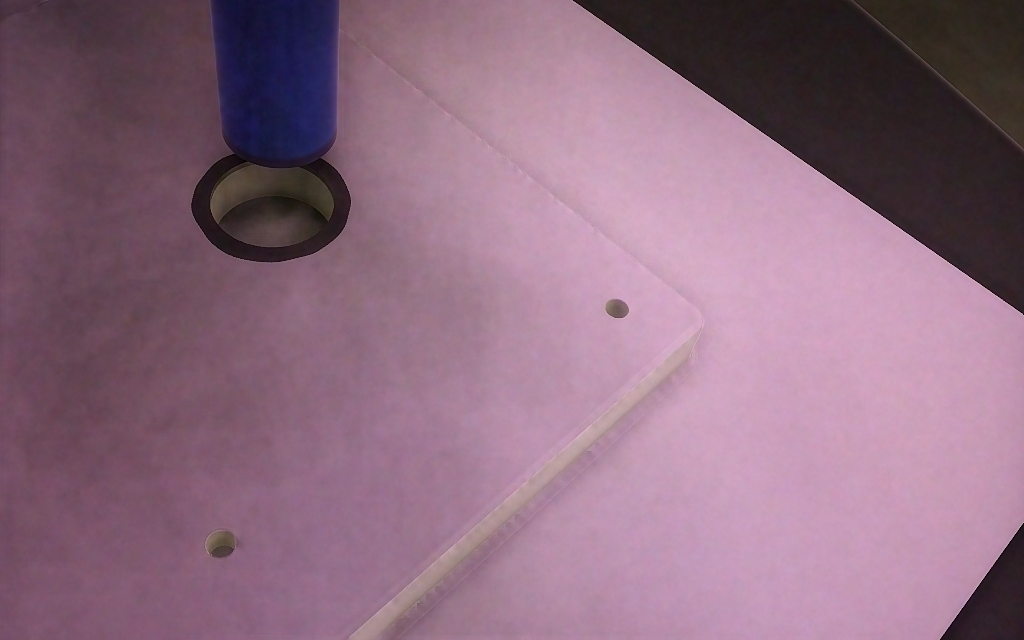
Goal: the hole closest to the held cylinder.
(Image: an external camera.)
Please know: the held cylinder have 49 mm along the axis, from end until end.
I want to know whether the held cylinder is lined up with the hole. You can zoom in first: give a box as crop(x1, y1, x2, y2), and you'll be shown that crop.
crop(70, 0, 470, 400)
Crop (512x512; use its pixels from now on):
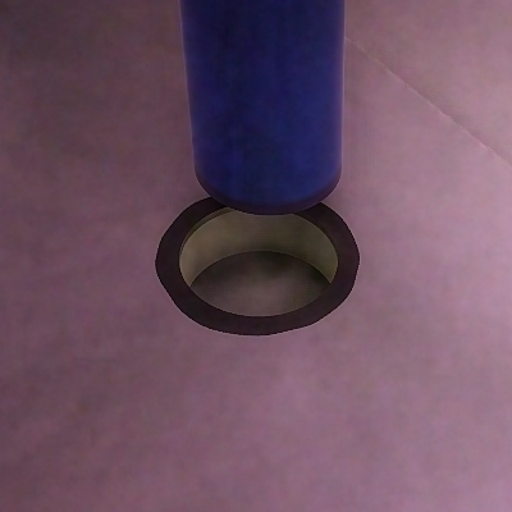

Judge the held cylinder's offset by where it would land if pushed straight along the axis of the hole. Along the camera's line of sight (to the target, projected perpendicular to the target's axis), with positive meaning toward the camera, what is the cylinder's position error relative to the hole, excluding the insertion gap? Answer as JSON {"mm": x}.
{"mm": -8.8}

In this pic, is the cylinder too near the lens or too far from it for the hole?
Too far

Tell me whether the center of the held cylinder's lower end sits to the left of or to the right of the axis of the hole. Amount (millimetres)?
Right, 1.4 mm

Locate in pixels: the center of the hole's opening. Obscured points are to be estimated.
(259, 257)

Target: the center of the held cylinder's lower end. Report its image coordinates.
(268, 166)

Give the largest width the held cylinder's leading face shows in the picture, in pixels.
148 px

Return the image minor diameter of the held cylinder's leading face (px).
100 px

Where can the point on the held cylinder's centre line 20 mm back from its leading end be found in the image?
(263, 19)

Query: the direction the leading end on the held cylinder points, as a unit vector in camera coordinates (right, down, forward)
[-0.14, 0.60, 0.79]

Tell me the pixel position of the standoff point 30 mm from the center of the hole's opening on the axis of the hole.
(249, 37)

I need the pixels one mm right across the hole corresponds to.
9.3

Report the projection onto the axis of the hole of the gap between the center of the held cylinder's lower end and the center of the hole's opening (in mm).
5.2 mm

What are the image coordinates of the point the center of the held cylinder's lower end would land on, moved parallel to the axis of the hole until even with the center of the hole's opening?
(270, 200)

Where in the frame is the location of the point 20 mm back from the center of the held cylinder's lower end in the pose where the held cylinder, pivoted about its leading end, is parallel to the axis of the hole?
(263, 19)

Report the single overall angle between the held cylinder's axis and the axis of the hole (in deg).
0°
